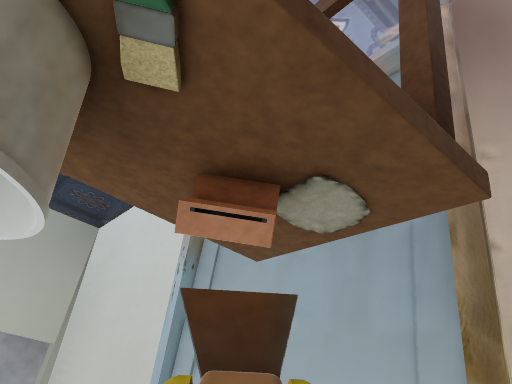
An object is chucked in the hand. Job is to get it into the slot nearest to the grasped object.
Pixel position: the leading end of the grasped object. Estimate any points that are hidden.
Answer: (239, 292)
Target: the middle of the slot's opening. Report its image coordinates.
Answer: (228, 214)
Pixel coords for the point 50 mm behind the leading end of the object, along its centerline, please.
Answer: (239, 328)
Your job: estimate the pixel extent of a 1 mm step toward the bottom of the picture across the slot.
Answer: 1.1
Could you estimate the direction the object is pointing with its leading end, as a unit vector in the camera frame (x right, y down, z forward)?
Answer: [-0.04, -0.04, 1.00]
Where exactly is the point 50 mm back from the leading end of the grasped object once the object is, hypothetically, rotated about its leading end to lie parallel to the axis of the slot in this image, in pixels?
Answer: (226, 326)
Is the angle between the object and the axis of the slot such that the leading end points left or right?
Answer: left
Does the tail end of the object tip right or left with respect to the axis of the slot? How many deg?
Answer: right, 6°
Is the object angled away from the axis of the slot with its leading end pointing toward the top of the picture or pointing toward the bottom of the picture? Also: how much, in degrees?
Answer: up, 1°
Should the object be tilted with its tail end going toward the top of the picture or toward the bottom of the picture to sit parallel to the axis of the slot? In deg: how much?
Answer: up, 1°
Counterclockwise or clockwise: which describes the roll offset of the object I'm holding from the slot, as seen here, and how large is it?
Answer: Counterclockwise, 4°.
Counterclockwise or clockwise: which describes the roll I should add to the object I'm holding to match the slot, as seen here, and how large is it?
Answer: Clockwise, 4°.
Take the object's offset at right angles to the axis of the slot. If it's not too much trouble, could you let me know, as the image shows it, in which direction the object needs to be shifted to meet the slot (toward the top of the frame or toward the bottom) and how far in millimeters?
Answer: Toward the top of the frame, 27.4 mm
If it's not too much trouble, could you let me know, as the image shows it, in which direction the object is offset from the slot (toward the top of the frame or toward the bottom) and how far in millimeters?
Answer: Toward the bottom of the frame, 27.4 mm
